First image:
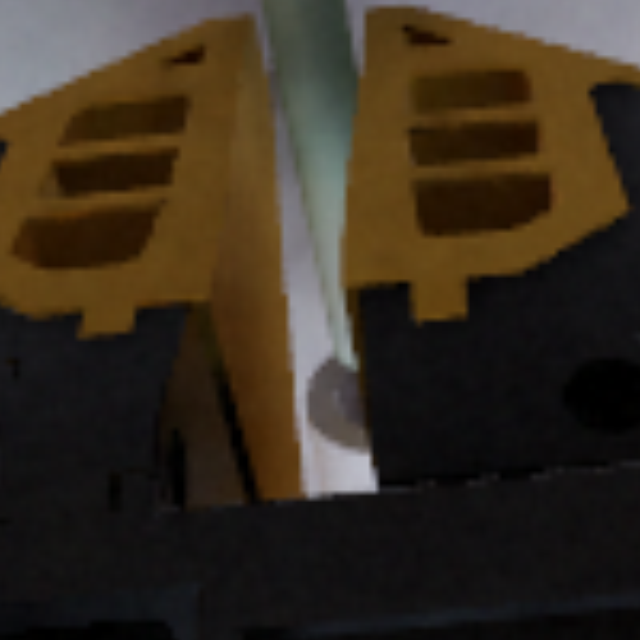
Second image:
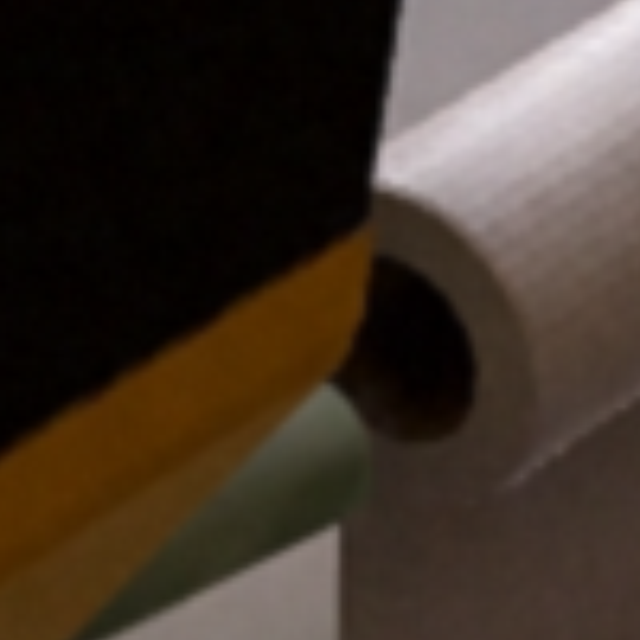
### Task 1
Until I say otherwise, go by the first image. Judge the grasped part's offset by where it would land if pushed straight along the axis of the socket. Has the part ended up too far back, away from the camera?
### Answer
Yes
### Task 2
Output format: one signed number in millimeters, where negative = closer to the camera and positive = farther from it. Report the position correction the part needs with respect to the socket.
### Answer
-2
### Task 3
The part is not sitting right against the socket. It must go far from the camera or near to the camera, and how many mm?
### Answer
Near to the camera, by 2 mm.
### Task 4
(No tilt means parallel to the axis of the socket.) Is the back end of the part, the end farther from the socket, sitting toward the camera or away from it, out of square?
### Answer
Toward the camera
